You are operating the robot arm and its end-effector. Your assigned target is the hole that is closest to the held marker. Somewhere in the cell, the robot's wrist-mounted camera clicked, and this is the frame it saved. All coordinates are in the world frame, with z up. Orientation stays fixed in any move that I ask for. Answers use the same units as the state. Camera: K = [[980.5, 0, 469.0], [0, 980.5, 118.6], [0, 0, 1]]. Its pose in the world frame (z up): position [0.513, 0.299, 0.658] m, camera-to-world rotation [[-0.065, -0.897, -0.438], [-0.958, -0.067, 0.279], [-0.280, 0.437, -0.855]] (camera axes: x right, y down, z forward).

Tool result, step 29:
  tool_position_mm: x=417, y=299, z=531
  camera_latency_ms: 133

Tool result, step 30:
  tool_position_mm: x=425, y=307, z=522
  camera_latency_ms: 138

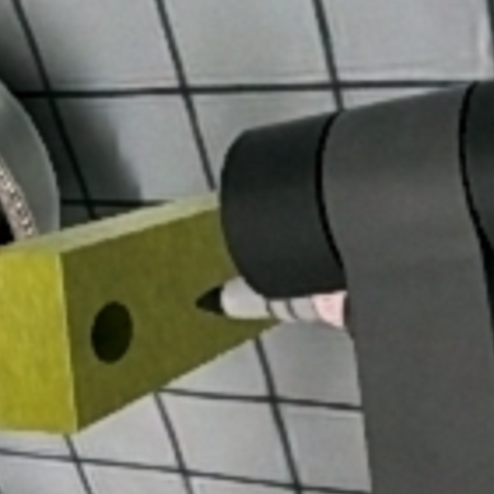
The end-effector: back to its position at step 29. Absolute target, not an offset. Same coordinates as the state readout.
x=417, y=299, z=531
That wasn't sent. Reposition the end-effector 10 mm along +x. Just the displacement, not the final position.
x=10, y=0, z=0
